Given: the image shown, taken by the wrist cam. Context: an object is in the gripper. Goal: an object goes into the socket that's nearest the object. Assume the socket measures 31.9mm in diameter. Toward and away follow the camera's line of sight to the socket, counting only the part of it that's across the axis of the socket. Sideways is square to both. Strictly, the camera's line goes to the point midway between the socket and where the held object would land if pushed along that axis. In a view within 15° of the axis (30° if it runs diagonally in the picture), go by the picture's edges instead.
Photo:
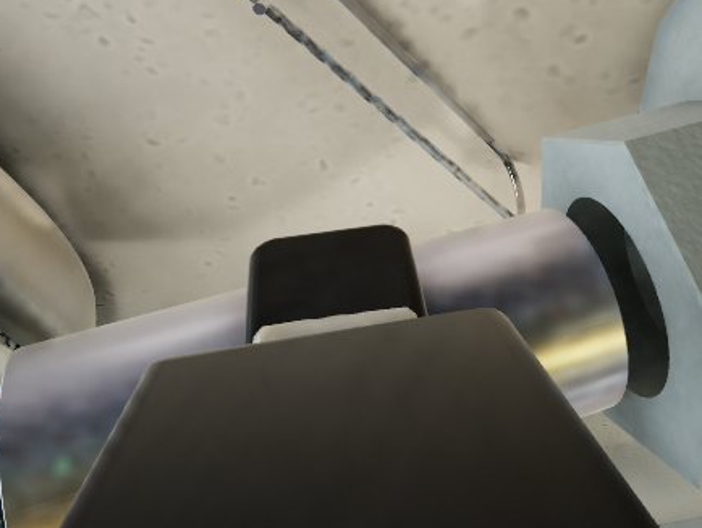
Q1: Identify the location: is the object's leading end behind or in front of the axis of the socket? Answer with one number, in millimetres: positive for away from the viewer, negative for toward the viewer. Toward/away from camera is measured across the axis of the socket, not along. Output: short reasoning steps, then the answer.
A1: Leading end at (572, 304), socket at (610, 294)
Gap along the axis ≈ 6.7 mm
Pushed straight in, it lands at (610, 292)
Its miss has a component of 0.6 px toward the viewer
Scale that way ≈ 2.46 px/mm
Offset = 0.6 / 2.46 = 0.2 mm
Answer: -0.2

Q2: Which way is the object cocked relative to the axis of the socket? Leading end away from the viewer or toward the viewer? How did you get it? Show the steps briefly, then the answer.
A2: If it were straight, the object would be seen about 70° from end-on
It's seen about 67° from end-on
Its tail end leans 70 - 67 = 3° toward the viewer, so its leading end points away from the viewer
Answer: away

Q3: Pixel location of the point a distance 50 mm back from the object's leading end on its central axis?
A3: (256, 402)

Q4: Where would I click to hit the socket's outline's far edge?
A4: (576, 305)
